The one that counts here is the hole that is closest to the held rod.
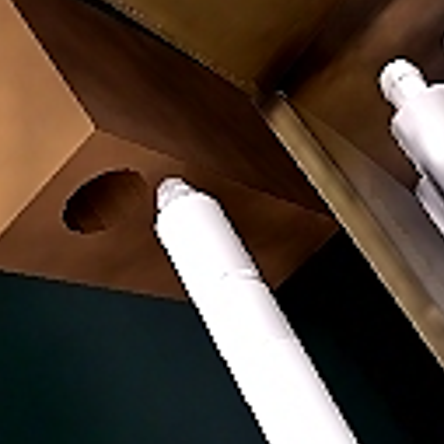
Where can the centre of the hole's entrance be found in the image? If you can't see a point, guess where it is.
(106, 202)

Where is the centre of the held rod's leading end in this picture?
(172, 190)

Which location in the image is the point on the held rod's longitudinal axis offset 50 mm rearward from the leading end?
(287, 396)

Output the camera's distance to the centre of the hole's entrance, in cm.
18.3 cm

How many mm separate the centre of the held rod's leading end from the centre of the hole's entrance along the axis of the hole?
1.8 mm

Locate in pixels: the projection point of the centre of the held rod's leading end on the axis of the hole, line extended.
(111, 209)

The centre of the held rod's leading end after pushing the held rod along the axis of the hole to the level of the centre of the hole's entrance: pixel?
(166, 183)

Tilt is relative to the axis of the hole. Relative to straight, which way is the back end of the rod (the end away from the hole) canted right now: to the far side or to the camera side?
Camera side

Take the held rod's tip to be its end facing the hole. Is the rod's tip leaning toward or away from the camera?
It's leaning away from the camera.

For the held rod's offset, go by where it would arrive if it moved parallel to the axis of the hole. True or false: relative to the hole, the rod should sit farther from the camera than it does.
False

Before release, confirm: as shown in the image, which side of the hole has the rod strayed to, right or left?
Right

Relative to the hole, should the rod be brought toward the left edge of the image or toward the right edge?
It should be brought toward the left edge.

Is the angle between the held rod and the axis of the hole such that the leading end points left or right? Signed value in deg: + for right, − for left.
4

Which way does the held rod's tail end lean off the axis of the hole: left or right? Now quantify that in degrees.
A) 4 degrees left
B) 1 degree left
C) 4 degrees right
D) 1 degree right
A
